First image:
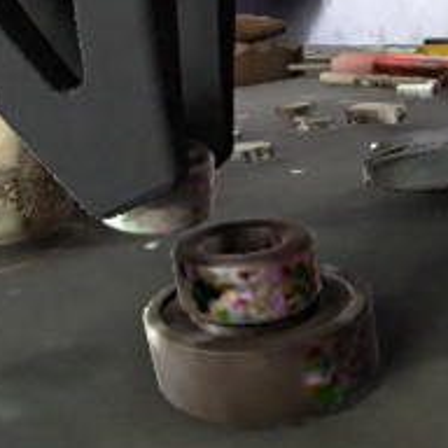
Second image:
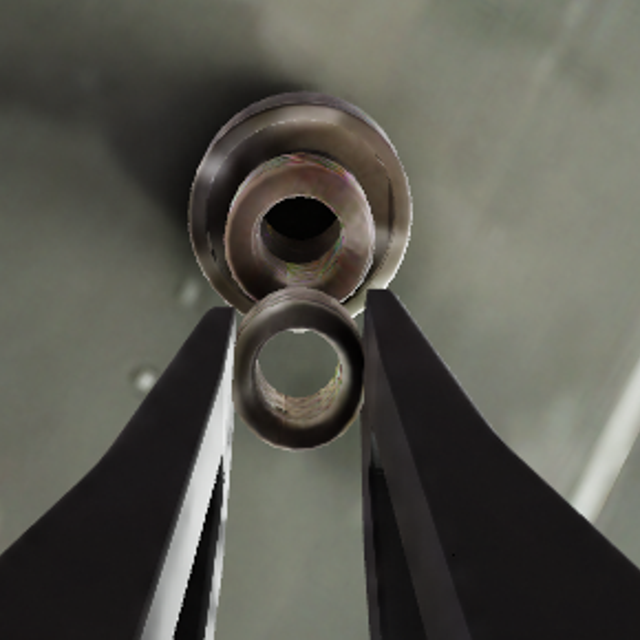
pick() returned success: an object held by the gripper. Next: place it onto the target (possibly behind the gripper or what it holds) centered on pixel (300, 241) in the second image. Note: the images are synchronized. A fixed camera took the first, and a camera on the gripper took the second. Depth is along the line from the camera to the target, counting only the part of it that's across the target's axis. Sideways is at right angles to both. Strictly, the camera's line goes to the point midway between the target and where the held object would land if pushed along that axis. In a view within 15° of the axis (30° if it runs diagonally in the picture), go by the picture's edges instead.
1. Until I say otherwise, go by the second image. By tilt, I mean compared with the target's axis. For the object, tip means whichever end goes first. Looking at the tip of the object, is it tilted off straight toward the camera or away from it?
Away

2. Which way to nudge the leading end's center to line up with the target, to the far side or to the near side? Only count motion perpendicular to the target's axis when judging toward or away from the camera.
near side

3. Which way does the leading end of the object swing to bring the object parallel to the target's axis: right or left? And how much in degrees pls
0°

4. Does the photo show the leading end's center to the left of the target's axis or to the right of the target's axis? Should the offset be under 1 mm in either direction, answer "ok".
ok
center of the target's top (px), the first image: (242, 238)
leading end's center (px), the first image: (155, 215)
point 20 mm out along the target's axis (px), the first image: (226, 79)
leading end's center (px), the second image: (298, 354)
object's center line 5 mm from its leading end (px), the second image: (298, 366)
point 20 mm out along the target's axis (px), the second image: (300, 301)
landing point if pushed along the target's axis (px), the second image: (298, 345)
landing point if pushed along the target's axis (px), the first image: (158, 234)
